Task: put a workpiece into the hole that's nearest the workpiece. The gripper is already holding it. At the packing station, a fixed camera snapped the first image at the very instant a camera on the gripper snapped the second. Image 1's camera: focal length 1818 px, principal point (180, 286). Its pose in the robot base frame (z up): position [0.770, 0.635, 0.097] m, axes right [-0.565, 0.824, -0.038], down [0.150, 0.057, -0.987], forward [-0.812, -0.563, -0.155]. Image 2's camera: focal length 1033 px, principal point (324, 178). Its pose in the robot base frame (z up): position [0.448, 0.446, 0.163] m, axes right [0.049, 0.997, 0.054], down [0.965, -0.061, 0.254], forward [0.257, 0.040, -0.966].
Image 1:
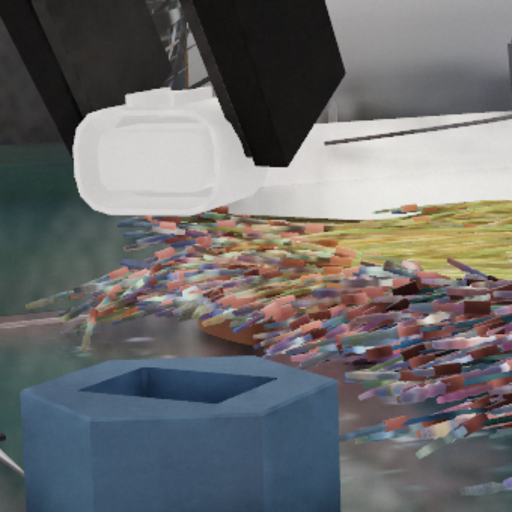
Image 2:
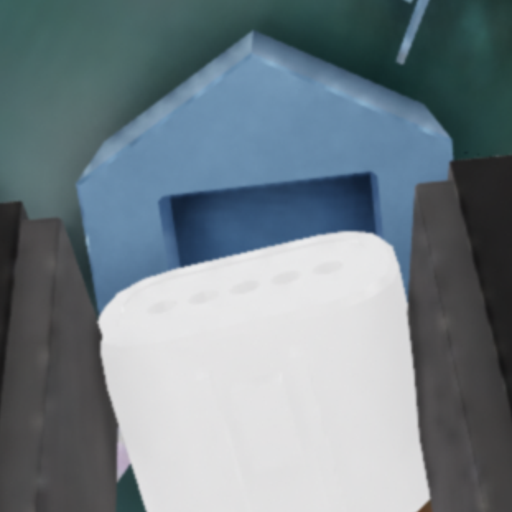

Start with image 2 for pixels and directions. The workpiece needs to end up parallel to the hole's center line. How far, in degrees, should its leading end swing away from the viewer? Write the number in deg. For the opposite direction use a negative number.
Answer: 1
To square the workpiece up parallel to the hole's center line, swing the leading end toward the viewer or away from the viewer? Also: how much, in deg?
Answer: away, 1 degree
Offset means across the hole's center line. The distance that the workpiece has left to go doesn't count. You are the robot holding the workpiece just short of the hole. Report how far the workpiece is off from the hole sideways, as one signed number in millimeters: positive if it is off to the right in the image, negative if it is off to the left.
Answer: -1.0 mm
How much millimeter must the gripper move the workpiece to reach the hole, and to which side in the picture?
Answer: 1.0 mm to the right
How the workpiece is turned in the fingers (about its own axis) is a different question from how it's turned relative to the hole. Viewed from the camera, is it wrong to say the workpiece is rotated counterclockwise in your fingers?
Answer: No
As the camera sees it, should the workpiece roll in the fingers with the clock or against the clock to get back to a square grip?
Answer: with the clock
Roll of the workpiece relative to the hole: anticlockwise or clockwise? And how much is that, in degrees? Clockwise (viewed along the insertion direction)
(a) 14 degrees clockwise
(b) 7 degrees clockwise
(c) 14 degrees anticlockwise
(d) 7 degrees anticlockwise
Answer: d
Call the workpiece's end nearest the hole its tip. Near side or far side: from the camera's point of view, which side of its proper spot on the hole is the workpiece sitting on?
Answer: Near side
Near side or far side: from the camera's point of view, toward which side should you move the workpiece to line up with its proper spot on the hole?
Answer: Far side
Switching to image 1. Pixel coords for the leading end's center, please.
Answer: (174, 207)
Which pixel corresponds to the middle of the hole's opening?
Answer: (178, 384)
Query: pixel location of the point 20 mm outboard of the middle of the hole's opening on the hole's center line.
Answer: (174, 278)
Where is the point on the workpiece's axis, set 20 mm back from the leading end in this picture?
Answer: (169, 99)
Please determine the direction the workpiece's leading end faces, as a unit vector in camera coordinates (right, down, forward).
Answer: [0.05, 0.98, 0.17]
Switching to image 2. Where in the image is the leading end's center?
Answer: (271, 348)
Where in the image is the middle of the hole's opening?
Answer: (277, 265)
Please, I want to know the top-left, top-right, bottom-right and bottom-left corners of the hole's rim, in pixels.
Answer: (157, 196), (376, 170), (392, 330), (181, 356)
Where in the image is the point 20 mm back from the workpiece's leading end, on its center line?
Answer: (273, 444)
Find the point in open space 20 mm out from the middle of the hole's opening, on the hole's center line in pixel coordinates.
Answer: (279, 320)
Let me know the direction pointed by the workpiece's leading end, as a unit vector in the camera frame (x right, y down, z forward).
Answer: [-0.06, -0.27, 0.96]
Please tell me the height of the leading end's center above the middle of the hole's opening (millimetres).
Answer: 33.0 mm
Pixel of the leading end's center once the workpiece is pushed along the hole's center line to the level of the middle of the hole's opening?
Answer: (270, 249)
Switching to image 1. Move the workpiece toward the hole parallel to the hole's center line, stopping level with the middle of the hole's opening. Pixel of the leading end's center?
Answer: (181, 381)
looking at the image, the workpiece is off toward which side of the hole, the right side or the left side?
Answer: the right side
